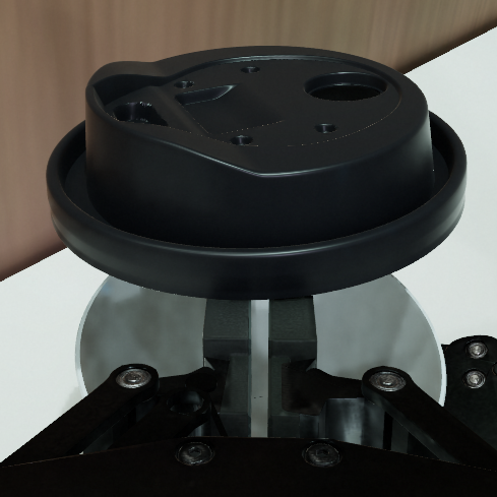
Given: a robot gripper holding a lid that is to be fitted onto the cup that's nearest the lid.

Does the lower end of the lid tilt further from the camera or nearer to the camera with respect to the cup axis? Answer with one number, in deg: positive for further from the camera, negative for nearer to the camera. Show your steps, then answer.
If it were straight, the lid would be seen about 52° from end-on
It's seen about 63° from end-on
Its rear end leans 63 - 52 = 11° further from the camera, so its lower end points nearer to the camera
So: -11
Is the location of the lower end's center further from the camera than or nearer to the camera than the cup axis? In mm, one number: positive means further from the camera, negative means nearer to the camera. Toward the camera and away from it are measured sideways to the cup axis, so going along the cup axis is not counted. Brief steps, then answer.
Lower end at (255, 184), cup at (261, 341)
Gap along the axis ≈ 39.4 mm
Pushed straight on, it lands at (242, 309)
Its miss has a component of 29.5 px further from the camera
Scale that way ≈ 3.04 px/mm
Offset = 29.5 / 3.04 = 9.7 mm
So: 9.7
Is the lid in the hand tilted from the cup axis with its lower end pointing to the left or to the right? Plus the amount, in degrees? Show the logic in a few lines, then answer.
Lower end at (255, 184)
20 mm back along its center line: (252, 99)
If it were straight, that would be at (263, 108)
The difference has a component of 12.4 px to the left
At about 4.79 px/mm, that's 12.4 / 4.79 = 2.6 mm
Its rear end leans asin(2.6 / 20) = 7° that way, so its lower end points to the right
So: 7° right
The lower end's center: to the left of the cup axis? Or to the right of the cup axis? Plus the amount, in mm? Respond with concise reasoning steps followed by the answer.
Lower end at (255, 184), cup at (261, 341)
Gap along the axis ≈ 39.4 mm
Pushed straight on, it lands at (242, 309)
Its miss has a component of 22.7 px to the left
Scale that way ≈ 4.12 px/mm
Offset = 22.7 / 4.12 = 5.5 mm
So: 5.5 mm left
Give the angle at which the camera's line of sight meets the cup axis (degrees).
42
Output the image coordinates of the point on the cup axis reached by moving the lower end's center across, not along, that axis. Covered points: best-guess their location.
(277, 215)
